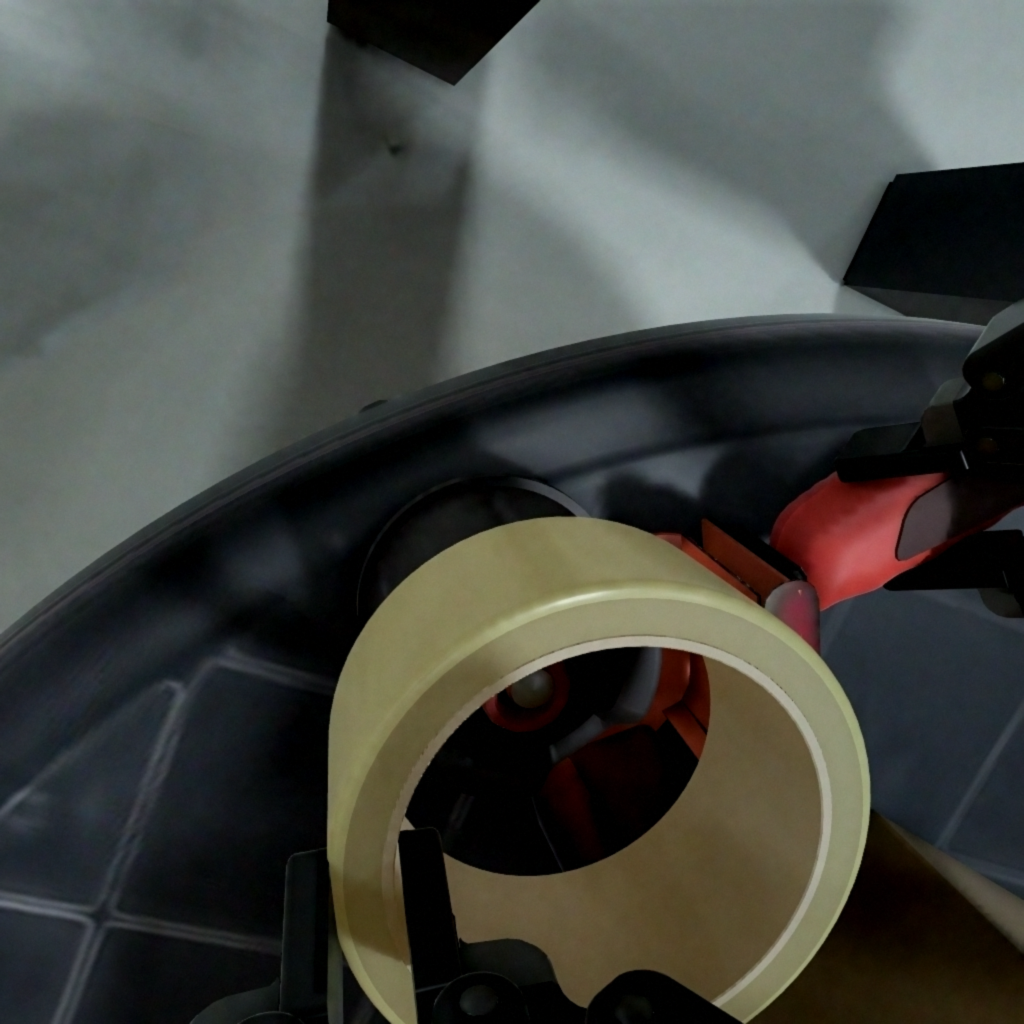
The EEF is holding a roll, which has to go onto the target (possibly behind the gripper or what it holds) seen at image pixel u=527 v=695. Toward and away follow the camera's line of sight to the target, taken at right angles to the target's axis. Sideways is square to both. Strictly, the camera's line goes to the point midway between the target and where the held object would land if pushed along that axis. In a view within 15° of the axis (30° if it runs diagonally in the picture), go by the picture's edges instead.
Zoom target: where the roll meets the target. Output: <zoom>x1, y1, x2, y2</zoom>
<zoom>180, 404, 800, 1024</zoom>
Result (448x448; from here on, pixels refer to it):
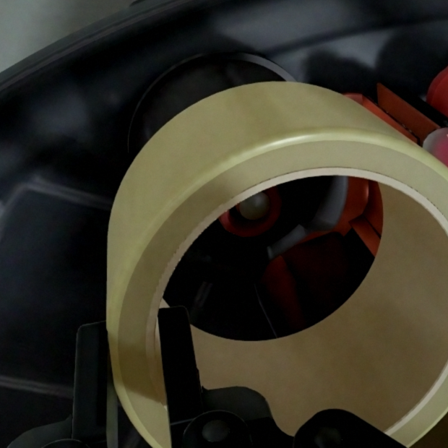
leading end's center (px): (268, 232)
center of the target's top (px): (250, 210)
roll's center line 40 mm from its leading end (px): (305, 305)
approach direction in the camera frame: [-0.22, -0.30, 0.93]
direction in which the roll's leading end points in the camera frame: [-0.19, -0.23, 0.95]
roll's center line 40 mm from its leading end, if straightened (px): (308, 315)
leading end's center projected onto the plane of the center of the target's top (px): (251, 197)
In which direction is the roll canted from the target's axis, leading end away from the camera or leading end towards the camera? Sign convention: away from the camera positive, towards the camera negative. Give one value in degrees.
4.7
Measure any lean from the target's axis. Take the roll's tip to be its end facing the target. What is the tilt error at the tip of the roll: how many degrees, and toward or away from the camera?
4.7° away from the camera
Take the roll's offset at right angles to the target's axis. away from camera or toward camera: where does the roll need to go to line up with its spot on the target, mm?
away from camera, 4.5 mm
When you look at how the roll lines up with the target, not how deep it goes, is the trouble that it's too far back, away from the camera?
No
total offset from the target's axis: 4.9 mm
